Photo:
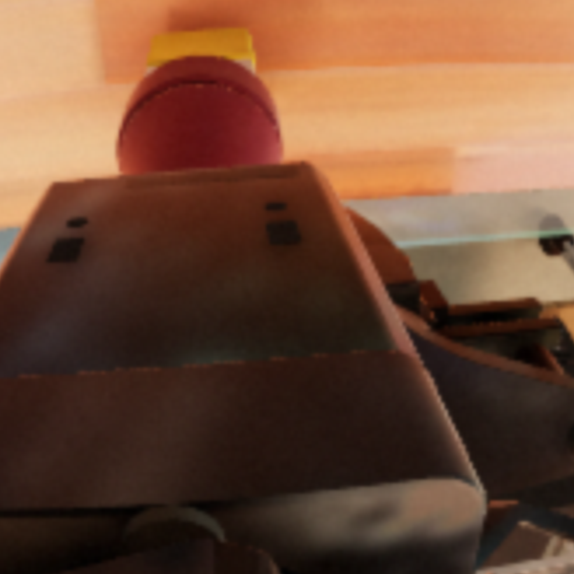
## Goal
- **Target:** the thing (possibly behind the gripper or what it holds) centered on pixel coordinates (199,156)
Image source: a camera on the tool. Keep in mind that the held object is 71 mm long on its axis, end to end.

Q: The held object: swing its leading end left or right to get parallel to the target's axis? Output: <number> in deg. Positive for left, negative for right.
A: -1
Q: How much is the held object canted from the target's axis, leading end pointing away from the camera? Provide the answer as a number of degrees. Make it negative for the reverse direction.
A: 2
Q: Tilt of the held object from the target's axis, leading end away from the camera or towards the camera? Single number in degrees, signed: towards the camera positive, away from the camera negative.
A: -2
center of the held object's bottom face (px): [200, 159]
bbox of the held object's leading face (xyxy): [119, 83, 279, 230]
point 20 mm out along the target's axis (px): [199, 195]
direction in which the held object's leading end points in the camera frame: [-0.05, -0.53, 0.85]
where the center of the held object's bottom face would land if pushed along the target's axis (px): [200, 157]
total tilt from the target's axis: 2 deg
